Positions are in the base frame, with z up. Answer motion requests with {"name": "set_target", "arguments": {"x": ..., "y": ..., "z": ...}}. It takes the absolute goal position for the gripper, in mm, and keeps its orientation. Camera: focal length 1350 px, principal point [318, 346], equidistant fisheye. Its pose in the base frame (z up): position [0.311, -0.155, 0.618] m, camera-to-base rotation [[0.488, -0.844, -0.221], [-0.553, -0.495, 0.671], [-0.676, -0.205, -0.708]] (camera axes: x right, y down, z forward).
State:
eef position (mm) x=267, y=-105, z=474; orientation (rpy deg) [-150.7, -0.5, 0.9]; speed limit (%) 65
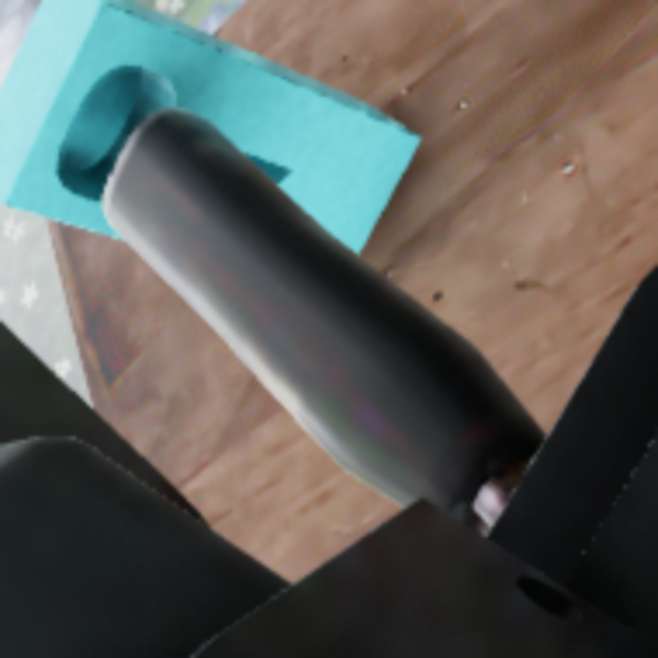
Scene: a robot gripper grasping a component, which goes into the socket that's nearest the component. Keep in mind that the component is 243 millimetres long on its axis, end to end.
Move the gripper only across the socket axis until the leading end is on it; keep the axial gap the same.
{"name": "set_target", "arguments": {"x": 268, "y": -105, "z": 478}}

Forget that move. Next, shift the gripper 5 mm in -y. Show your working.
Now at x=267, y=-105, z=474
Move by x=0, y=-5, z=0
x: 267 + 0 = 267
y: -105 - 5 = -110
z: 474 + 0 = 474
So: {"name": "set_target", "arguments": {"x": 267, "y": -110, "z": 474}}
